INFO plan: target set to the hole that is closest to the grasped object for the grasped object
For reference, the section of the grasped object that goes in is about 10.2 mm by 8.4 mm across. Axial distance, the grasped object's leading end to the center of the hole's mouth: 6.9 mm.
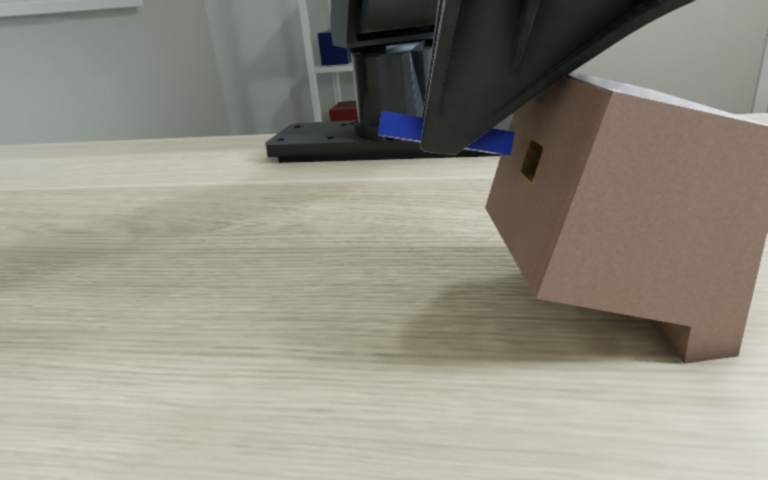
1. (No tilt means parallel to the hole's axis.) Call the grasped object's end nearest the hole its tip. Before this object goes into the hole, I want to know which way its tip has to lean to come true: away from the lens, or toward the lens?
Away from the lens
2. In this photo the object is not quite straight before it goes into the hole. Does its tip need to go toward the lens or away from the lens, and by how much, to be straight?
Away from the lens, 5°
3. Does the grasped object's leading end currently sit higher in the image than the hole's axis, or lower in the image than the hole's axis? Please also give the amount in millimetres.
3.9 mm higher
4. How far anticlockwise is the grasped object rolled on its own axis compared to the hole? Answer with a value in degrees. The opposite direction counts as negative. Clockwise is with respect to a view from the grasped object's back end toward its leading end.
15
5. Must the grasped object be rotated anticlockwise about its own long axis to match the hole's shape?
No
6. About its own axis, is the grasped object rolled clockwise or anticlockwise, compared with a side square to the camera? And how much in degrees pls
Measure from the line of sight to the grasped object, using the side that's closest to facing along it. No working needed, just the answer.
4 deg anticlockwise
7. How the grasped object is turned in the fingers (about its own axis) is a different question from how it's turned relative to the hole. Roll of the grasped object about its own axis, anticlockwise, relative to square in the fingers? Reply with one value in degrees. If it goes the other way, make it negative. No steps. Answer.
18
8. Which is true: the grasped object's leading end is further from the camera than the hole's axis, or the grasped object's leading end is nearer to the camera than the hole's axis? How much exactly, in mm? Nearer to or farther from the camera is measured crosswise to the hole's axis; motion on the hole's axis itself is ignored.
5.3 mm further
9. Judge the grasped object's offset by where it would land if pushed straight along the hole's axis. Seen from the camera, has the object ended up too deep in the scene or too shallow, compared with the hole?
Too deep
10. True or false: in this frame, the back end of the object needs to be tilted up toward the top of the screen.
True
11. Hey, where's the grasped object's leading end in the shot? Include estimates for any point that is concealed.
(510, 143)
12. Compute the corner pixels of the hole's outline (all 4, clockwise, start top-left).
(531, 138), (543, 147), (531, 183), (520, 171)
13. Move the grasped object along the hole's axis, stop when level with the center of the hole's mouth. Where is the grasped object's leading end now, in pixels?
(529, 148)
